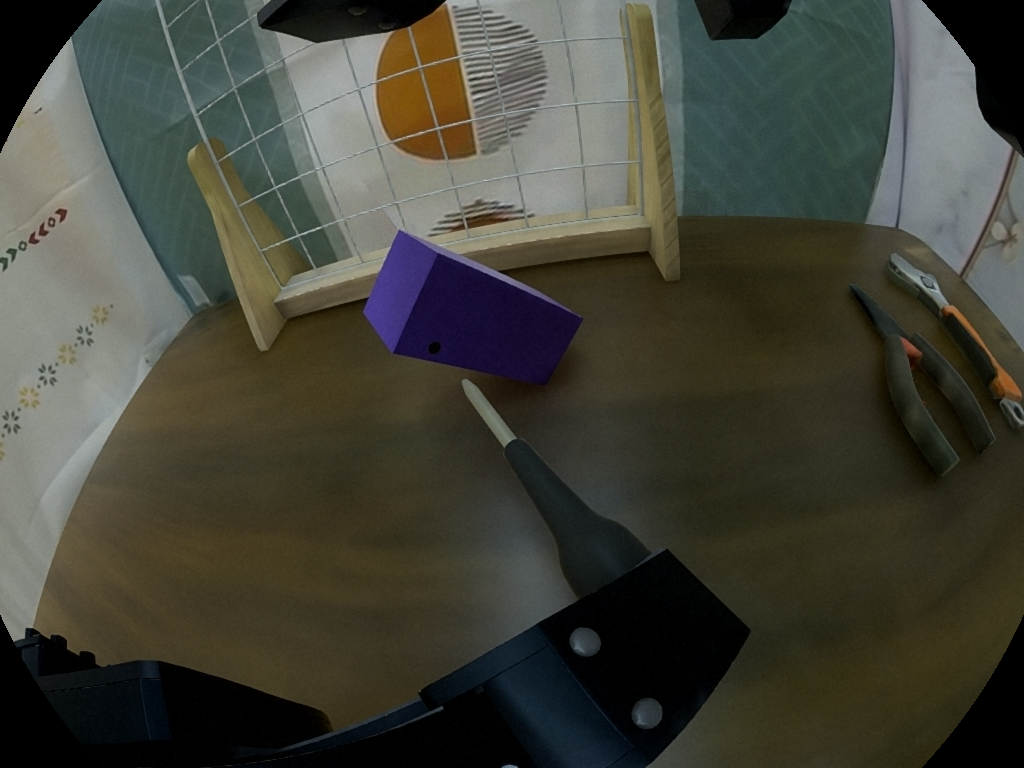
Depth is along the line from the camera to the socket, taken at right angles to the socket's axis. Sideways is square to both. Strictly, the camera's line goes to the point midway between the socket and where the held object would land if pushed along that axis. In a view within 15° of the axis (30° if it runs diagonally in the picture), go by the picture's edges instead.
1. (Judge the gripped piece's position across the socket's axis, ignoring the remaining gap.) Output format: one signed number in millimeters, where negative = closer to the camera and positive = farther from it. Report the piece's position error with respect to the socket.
-2.2
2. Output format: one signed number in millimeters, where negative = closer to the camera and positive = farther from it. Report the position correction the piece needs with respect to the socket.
2.2
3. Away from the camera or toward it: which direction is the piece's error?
Toward the camera.
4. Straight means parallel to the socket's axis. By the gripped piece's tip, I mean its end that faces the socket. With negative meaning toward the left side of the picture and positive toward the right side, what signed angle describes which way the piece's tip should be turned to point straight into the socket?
-4°
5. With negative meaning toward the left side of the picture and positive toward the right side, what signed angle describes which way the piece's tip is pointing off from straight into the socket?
+4°
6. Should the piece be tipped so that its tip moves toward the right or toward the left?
Its tip should move toward the left.
